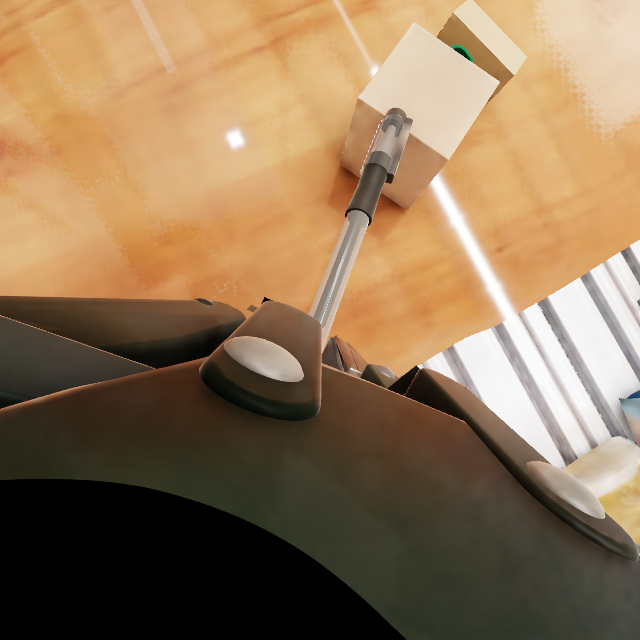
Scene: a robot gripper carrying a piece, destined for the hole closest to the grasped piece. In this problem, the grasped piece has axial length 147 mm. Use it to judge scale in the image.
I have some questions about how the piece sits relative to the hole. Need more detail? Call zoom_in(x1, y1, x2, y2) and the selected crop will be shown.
zoom_in(280, 0, 530, 250)
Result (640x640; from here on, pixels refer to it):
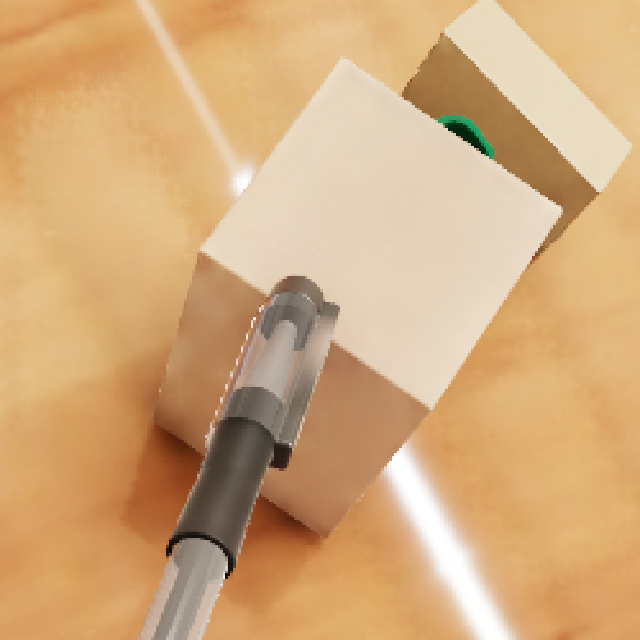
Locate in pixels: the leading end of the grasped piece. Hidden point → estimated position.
(303,303)
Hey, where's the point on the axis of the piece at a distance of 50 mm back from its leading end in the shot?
(233,490)
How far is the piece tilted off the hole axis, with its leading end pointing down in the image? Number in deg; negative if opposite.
-9
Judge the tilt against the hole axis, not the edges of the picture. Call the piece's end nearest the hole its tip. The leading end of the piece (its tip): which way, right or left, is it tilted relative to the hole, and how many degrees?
Left, 12°
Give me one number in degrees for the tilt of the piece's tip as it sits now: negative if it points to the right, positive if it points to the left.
+12°
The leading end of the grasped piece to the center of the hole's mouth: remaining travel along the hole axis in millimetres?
105 mm
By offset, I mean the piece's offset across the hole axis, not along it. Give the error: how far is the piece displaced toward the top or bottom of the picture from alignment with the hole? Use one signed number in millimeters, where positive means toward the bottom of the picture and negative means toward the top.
-7 mm
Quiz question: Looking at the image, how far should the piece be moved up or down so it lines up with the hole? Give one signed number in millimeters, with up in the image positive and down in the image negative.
-7 mm
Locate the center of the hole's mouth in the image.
(454,156)
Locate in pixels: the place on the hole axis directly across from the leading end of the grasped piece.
(281,337)
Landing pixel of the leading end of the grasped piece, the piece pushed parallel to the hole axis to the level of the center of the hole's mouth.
(475,124)
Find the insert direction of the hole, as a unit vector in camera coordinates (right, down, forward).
[0.52, -0.70, 0.49]
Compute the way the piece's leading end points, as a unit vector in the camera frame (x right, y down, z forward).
[0.32, -0.86, 0.40]
